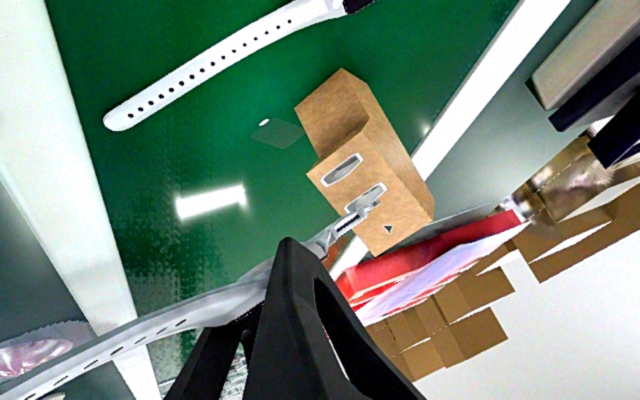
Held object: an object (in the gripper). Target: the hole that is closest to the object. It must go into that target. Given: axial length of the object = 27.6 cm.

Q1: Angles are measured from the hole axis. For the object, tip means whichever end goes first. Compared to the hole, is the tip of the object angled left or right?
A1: Right.
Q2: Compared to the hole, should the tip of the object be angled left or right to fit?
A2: Left.
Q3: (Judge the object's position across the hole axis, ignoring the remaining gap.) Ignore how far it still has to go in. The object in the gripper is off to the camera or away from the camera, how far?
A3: Away from the camera, 2.2 mm.
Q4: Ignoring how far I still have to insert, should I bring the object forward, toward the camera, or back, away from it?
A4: I should bring it forward.
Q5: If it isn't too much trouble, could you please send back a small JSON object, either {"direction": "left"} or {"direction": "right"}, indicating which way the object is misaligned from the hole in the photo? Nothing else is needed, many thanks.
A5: {"direction": "right"}
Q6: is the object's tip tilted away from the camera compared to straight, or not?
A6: yes
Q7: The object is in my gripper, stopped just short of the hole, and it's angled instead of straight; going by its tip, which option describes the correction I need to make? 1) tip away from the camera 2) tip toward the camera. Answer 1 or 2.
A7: 2
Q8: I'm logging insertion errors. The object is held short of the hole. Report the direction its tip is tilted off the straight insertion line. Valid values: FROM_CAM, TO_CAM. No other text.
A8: FROM_CAM
